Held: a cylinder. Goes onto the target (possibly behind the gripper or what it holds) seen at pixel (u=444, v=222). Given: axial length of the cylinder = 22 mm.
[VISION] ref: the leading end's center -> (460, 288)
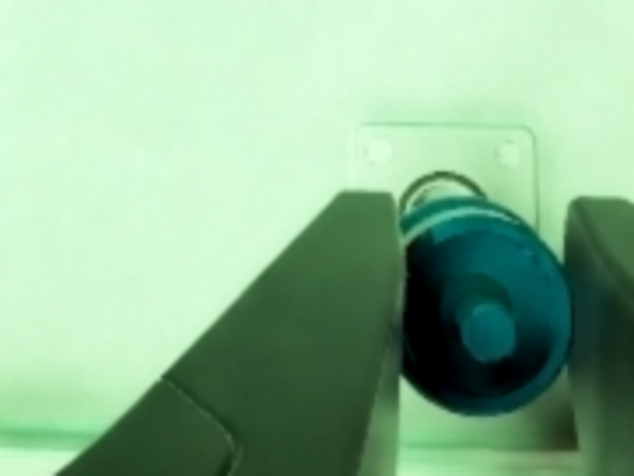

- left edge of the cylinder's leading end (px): (368, 288)
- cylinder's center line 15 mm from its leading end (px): (479, 315)
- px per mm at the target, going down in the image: 12.3
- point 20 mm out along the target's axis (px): (446, 225)
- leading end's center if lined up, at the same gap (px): (444, 223)
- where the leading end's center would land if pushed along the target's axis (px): (459, 283)

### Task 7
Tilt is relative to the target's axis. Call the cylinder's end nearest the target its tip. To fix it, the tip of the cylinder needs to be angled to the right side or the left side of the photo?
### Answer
It needs to be angled to the right side.

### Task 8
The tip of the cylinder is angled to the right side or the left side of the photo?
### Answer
It is angled to the left side.

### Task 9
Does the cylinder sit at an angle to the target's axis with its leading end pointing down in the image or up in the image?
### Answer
up

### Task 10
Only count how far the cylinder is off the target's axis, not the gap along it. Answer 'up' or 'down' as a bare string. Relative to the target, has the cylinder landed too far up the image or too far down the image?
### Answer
down
